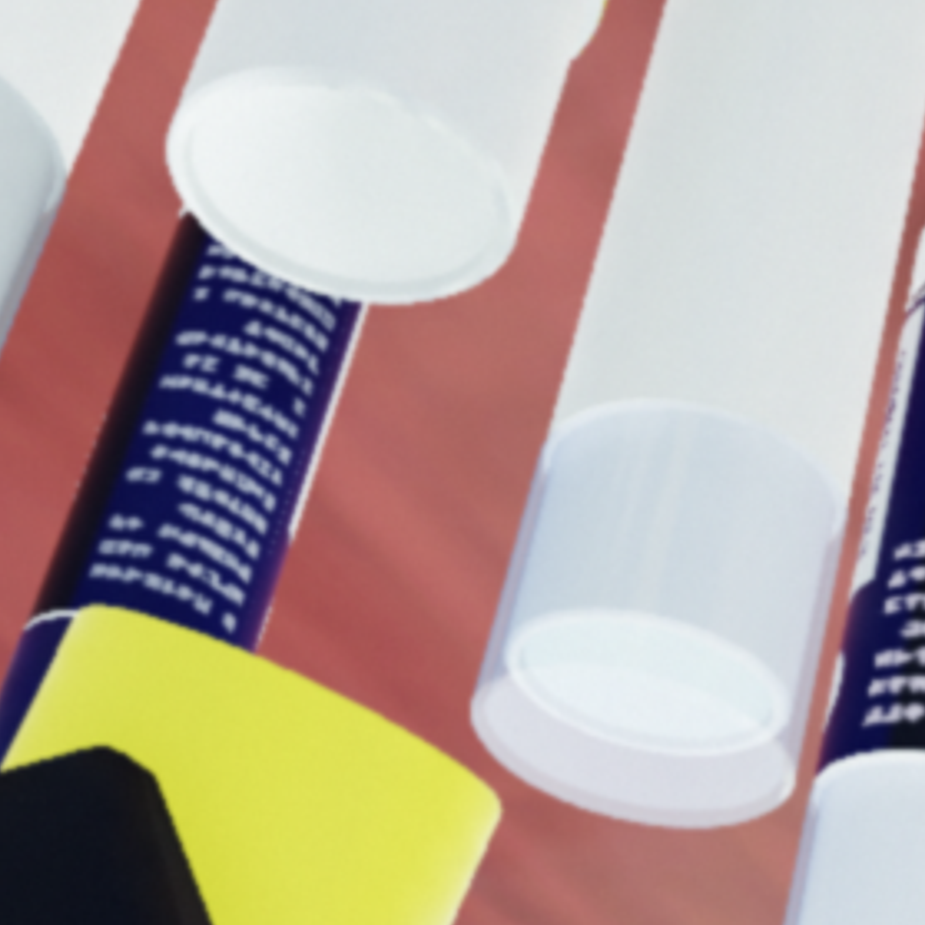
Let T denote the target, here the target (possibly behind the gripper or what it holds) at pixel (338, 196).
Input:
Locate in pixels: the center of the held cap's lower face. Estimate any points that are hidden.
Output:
(287, 710)

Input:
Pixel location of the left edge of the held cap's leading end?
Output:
(78, 611)

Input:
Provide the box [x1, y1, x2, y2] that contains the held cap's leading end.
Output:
[79, 604, 502, 813]

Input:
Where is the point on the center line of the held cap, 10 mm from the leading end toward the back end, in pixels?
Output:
(208, 878)

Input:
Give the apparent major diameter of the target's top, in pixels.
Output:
362

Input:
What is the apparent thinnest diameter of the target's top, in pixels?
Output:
217

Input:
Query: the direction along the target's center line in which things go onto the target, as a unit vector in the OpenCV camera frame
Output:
[0.31, -0.83, 0.46]

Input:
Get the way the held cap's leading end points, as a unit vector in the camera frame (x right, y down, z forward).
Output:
[0.43, -0.88, 0.18]

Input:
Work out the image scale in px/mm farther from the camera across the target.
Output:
9.7

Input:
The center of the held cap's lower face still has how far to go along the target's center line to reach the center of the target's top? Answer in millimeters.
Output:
35.4 mm

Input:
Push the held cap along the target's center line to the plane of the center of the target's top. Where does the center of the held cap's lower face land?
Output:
(445, 203)

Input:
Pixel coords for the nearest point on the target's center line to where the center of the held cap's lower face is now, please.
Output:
(169, 691)

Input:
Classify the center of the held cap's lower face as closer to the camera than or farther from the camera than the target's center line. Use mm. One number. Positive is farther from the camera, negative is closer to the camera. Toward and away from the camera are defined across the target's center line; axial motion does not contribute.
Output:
-2.5

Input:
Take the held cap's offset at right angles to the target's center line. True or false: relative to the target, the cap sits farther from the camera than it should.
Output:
False

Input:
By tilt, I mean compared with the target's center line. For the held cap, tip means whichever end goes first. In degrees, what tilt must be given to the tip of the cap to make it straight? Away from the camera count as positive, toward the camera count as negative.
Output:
+16°

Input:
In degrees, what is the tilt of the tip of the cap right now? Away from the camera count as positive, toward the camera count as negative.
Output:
-16°

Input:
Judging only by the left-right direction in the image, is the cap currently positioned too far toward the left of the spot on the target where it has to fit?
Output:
No

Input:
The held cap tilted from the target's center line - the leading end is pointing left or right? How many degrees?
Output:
7° right

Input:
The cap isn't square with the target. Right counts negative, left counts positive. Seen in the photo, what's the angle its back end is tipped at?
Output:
7°
